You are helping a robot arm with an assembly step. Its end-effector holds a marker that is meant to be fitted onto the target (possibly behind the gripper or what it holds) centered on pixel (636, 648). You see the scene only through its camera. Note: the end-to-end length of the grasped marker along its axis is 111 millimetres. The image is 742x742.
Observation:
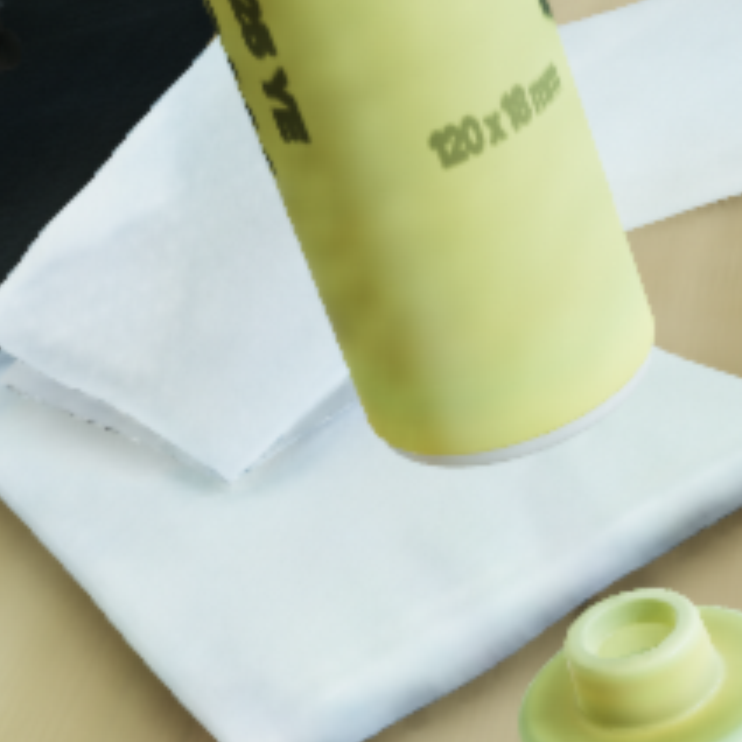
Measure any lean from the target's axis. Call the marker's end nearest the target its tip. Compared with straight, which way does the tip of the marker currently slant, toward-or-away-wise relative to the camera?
Away from the camera

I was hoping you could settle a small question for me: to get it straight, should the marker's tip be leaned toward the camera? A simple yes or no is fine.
Yes
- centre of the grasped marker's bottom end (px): (514, 387)
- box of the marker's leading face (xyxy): [375, 305, 661, 475]
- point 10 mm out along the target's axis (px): (593, 527)
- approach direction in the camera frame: [0.39, 0.80, 0.47]
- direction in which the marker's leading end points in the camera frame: [0.39, 0.78, 0.49]
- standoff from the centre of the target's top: 21.5 mm
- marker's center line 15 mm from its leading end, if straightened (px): (438, 174)
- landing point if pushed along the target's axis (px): (611, 656)
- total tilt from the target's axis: 2°
